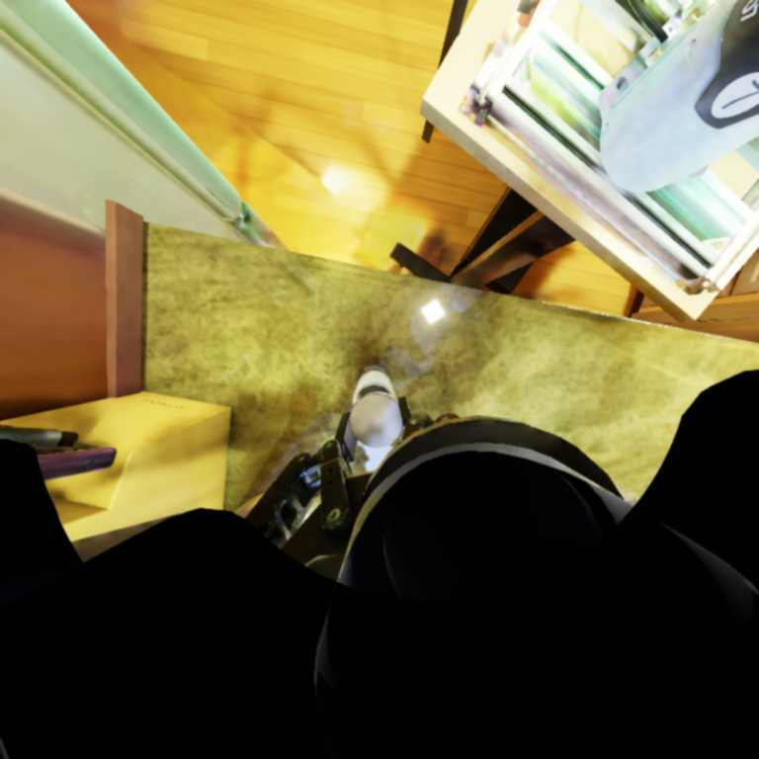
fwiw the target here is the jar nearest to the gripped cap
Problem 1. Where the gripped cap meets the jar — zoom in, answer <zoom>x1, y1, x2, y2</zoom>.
<zoom>340, 370, 440, 470</zoom>
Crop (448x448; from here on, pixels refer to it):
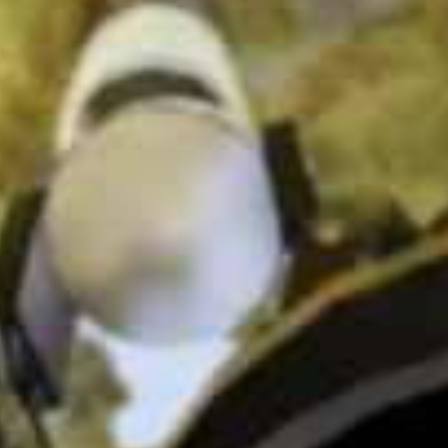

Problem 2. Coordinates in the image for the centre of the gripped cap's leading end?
(171, 213)

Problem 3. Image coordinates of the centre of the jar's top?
(153, 154)

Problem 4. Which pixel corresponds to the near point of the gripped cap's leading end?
(169, 95)

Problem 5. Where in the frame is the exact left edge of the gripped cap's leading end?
(55, 215)

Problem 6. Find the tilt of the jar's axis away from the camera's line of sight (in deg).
16

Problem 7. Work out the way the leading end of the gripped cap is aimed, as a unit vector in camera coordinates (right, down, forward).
[0.14, -0.02, 0.99]

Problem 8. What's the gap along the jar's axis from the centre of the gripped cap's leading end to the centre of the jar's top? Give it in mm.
Hard to tell at this size: probably 0 to 21 mm. A closer look would settle it.

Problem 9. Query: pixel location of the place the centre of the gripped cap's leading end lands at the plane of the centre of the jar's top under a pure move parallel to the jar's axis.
(169, 192)

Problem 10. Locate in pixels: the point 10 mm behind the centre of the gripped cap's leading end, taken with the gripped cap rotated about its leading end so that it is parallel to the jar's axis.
(172, 232)

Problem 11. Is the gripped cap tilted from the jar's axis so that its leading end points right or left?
right

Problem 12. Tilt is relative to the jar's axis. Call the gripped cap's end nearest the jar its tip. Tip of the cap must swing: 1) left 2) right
1

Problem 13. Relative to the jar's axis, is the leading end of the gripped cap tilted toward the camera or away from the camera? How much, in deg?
8 degrees away

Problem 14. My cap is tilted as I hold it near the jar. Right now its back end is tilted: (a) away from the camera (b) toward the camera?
b

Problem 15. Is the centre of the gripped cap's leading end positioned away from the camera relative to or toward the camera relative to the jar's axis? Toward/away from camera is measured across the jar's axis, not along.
away

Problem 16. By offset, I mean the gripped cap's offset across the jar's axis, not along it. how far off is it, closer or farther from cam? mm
farther, 8.1 mm

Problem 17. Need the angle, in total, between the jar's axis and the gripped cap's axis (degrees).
12
